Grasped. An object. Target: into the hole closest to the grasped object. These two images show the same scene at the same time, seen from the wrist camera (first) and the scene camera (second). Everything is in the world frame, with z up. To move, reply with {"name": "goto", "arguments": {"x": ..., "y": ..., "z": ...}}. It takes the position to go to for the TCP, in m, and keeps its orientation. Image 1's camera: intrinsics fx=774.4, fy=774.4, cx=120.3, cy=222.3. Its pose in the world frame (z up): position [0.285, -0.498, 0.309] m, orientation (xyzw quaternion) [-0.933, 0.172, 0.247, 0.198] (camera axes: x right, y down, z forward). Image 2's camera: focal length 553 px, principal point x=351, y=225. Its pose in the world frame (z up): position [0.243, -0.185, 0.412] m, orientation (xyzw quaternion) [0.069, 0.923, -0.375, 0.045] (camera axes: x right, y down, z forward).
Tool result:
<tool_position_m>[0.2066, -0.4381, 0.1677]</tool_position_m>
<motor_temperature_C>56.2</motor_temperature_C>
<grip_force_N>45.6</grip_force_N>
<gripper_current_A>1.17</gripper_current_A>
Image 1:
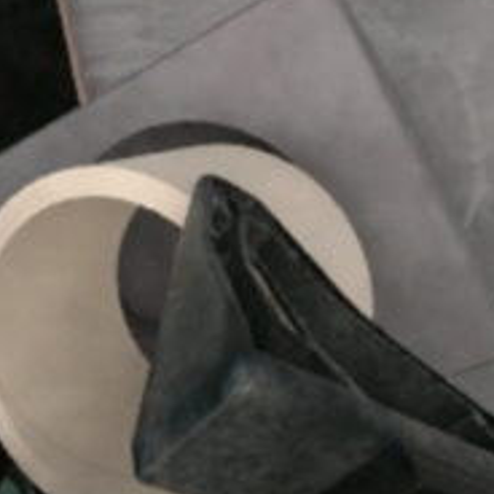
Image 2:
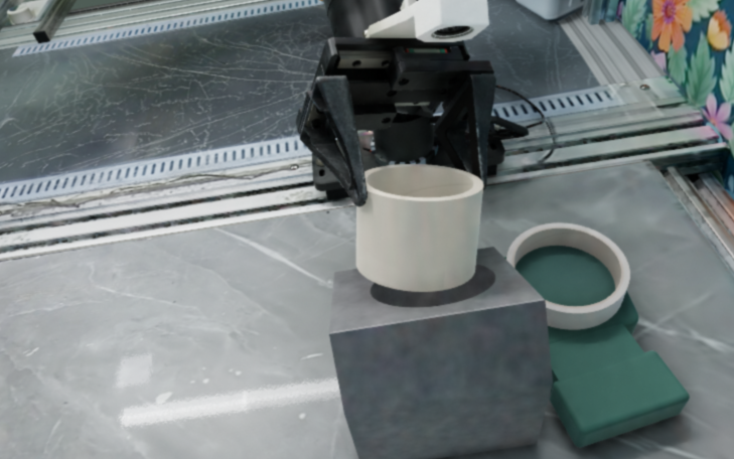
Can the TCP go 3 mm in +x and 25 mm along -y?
{"name": "goto", "arguments": {"x": 0.2096, "y": -0.4631, "z": 0.1677}}

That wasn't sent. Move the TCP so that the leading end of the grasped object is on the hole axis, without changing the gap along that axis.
{"name": "goto", "arguments": {"x": 0.1981, "y": -0.4311, "z": 0.1722}}

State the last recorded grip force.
45.6 N
